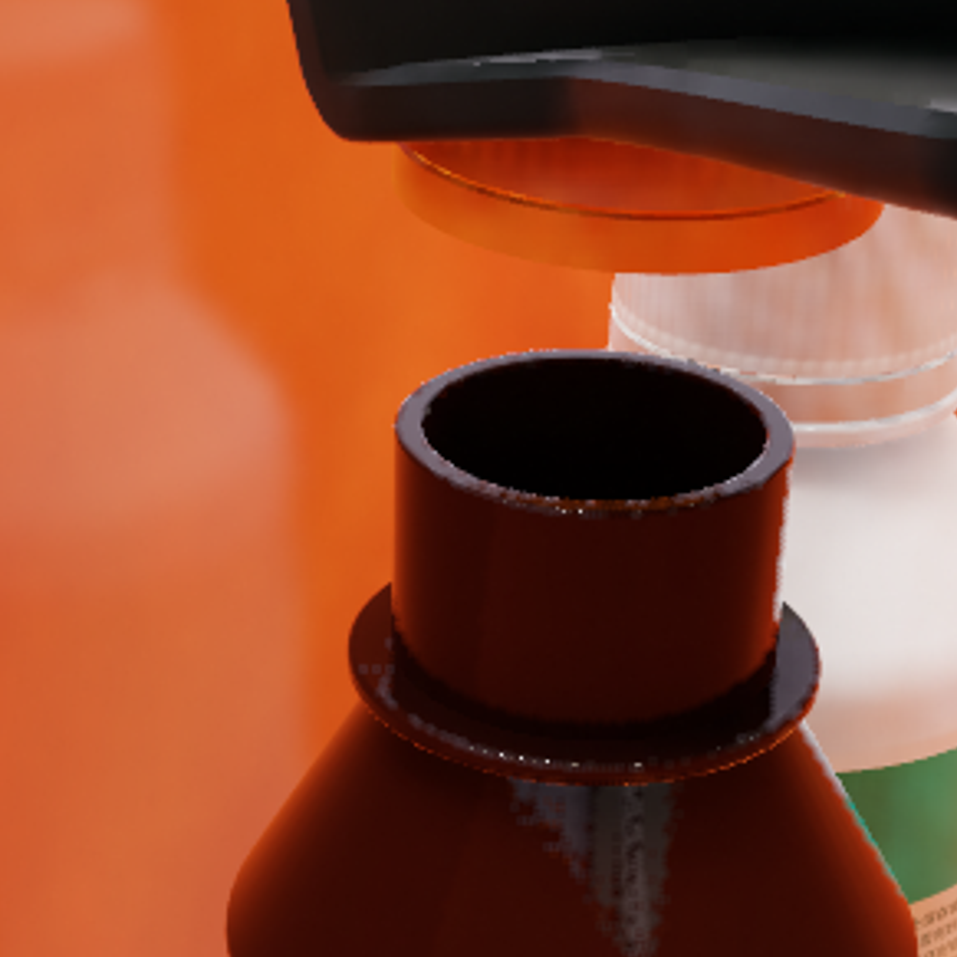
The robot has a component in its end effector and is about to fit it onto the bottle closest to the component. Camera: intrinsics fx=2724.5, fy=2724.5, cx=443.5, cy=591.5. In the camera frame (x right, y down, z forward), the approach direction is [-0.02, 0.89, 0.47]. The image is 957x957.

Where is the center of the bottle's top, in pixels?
(594, 424)
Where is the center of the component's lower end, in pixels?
(636, 185)
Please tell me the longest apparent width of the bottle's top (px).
403
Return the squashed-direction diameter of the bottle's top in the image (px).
164
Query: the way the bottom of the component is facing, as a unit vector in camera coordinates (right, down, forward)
[-0.03, 0.88, 0.48]
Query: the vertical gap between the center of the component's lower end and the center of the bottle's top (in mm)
13.1
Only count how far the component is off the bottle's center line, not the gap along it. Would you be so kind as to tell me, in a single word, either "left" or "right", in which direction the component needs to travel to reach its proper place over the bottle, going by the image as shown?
left
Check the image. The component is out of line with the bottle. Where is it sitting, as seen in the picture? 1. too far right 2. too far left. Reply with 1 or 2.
1
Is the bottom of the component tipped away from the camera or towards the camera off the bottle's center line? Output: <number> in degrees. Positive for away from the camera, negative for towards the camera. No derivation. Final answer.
1
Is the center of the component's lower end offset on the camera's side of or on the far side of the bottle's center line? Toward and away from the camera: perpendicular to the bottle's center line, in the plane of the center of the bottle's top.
Far side
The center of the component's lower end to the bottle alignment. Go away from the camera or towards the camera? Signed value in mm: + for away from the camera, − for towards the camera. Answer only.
-5.7
